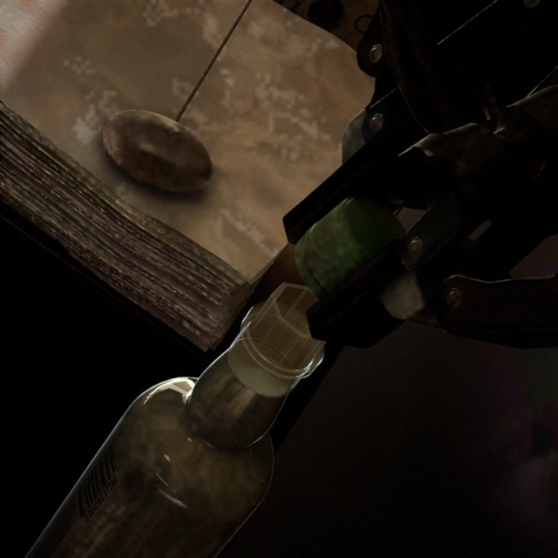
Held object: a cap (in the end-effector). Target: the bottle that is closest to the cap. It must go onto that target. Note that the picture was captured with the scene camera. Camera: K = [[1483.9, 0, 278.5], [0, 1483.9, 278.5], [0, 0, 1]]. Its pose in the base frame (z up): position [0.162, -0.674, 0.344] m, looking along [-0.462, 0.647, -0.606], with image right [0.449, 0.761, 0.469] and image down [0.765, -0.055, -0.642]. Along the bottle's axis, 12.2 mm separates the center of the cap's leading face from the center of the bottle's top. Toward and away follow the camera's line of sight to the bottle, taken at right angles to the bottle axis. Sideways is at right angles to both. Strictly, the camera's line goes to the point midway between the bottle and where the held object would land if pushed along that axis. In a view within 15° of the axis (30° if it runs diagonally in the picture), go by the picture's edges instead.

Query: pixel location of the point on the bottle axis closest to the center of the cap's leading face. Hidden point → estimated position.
(326, 282)

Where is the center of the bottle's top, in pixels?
(304, 311)

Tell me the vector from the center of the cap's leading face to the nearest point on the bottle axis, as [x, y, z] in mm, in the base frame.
[2.8, -3.4, 0.0]

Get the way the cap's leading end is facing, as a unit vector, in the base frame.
[-0.15, -0.11, -0.98]

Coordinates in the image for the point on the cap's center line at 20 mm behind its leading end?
(379, 233)

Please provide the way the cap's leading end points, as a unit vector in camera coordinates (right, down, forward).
[-0.61, 0.53, 0.59]

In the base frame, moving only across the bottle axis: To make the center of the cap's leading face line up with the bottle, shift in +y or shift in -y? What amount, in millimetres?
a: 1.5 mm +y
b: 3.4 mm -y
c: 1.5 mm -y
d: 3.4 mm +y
b

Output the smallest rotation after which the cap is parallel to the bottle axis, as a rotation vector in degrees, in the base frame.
[6, -8, 0]

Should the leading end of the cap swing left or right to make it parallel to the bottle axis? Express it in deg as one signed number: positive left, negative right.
-10

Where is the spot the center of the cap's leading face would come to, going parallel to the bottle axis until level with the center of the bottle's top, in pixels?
(309, 302)

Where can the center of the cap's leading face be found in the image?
(331, 273)

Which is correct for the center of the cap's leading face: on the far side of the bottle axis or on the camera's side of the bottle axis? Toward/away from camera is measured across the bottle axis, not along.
Far side

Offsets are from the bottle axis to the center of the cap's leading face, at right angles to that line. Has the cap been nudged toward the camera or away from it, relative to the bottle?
Away from it

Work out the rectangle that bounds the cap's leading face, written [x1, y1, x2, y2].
[294, 234, 366, 313]
